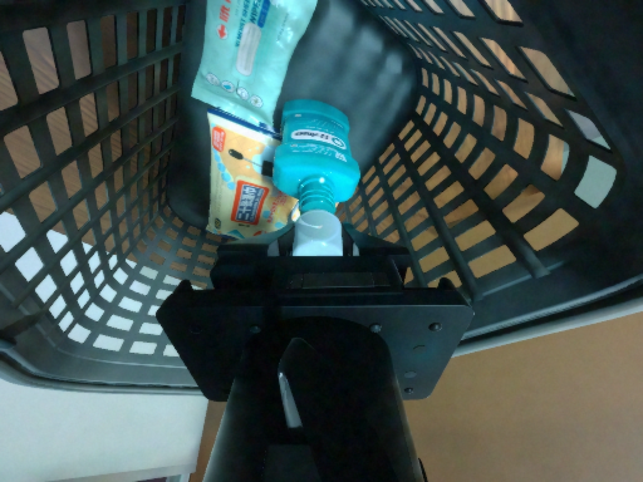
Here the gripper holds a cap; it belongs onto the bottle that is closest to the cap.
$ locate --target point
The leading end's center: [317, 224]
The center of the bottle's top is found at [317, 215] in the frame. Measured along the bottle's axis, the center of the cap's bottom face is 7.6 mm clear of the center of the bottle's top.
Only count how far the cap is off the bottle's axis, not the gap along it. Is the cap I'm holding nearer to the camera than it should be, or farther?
It's farther than it should be.
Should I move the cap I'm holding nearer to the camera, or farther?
I should move it nearer.
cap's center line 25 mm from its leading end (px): [317, 251]
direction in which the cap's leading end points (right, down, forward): [-0.01, -0.75, 0.66]
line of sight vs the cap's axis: 45°
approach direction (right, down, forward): [-0.03, -0.78, 0.63]
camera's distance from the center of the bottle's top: 17.5 cm
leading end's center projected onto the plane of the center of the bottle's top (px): [317, 217]
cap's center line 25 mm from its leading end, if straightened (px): [318, 251]
